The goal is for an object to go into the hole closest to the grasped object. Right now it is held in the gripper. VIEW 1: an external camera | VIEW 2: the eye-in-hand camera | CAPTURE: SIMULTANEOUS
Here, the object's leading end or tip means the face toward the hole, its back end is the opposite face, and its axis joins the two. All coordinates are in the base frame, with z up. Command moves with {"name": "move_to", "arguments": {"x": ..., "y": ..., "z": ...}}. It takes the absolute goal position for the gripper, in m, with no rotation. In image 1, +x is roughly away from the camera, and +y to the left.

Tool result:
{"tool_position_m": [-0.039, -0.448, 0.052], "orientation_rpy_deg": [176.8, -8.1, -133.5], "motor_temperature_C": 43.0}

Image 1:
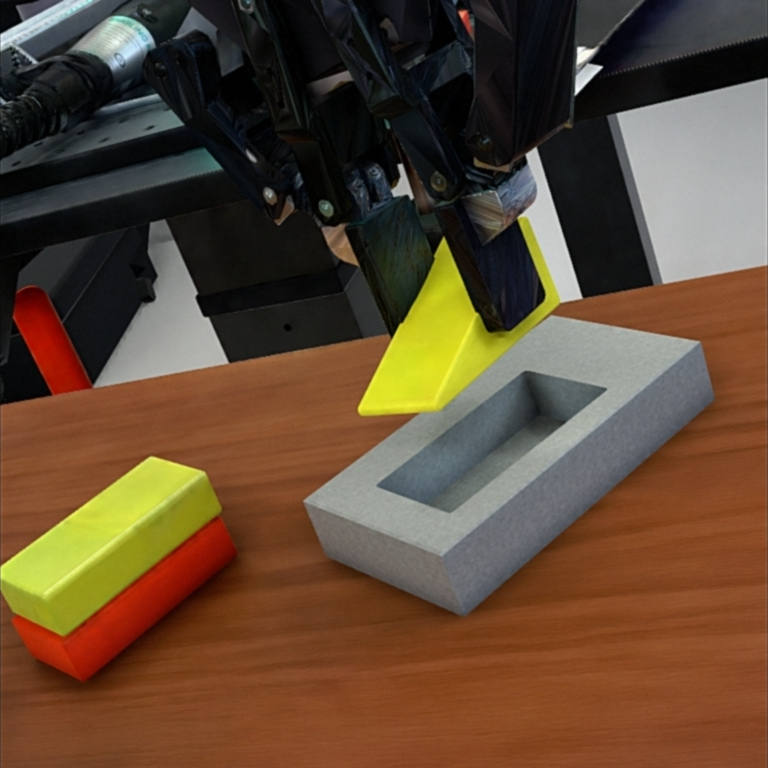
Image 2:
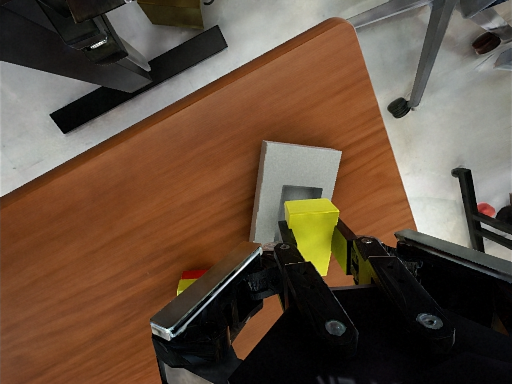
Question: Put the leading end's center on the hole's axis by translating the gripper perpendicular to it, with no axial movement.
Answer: {"name": "move_to", "arguments": {"x": -0.039, "y": -0.449, "z": 0.052}}
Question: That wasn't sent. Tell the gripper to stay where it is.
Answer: {"name": "move_to", "arguments": {"x": -0.039, "y": -0.448, "z": 0.052}}
